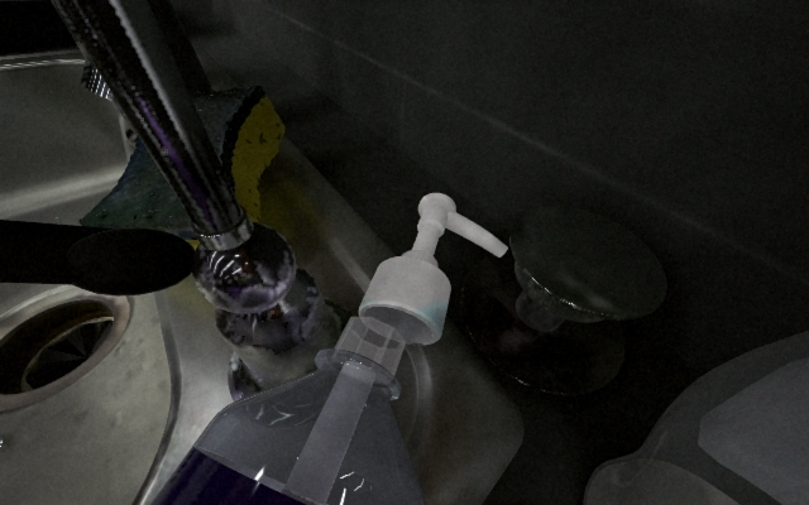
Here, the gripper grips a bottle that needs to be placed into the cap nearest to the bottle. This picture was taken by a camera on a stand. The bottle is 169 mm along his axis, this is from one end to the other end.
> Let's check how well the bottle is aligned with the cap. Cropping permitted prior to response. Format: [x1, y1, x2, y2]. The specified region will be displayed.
[250, 185, 570, 505]
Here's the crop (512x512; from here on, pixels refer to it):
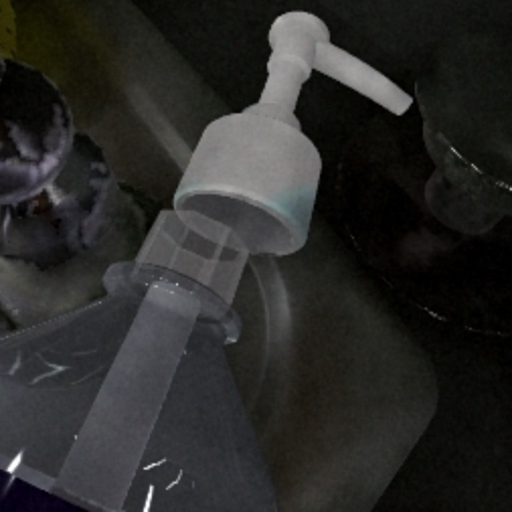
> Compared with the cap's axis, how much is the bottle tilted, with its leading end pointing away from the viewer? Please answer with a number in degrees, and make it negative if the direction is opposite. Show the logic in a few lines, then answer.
If it were straight, the bottle would be seen about 70° from end-on
It's seen about 65° from end-on
Its rear end leans 70 - 65 = 5° toward the viewer, so its leading end points away from the viewer
Final answer: +5
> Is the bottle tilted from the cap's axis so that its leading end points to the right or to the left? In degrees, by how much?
3° right
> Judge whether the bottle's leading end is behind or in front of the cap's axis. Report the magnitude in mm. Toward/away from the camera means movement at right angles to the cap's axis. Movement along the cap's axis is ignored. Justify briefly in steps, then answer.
Leading end at [201, 238], cap at [236, 224]
Gap along the axis ≈ 2.1 mm
Pushed straight in, it lands at [205, 228]
Its miss has a component of 14.2 px away from the viewer
Scale that way ≈ 2.16 px/mm
Offset = 14.2 / 2.16 = 6.6 mm
Final answer: 6.6 mm behind
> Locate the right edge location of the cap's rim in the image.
[291, 244]
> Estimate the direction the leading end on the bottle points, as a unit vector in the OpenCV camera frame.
[0.31, -0.68, 0.67]
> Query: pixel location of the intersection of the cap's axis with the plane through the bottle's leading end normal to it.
[233, 235]
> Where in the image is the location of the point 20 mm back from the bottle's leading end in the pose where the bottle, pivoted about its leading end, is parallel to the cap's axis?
[156, 356]
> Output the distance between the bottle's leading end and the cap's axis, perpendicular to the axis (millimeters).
8.3
